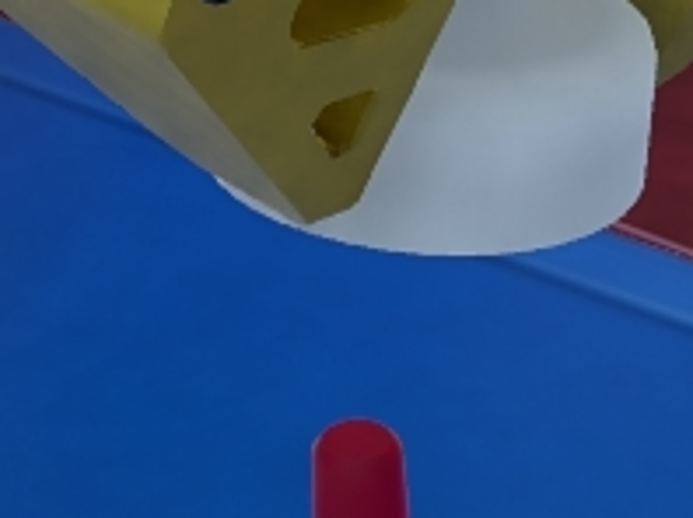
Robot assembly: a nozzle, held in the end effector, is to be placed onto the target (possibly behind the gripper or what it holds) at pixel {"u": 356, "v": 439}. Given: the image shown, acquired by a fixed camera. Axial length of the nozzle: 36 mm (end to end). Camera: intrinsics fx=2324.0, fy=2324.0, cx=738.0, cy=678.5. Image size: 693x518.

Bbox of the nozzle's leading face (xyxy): [200, 71, 643, 256]
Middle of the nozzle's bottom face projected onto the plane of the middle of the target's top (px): (434, 442)
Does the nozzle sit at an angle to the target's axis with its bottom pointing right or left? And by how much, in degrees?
Left, 5°
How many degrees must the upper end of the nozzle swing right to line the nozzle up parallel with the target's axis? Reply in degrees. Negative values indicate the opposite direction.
-5
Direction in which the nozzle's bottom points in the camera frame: [-0.13, 0.81, 0.58]
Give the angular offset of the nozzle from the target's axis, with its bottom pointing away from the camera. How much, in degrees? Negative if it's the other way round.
-4
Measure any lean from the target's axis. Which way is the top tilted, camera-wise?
Away from the camera.
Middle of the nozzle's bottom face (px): (425, 157)
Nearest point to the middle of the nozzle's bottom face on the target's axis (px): (339, 153)
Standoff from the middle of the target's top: 25.1 mm
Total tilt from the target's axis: 6°
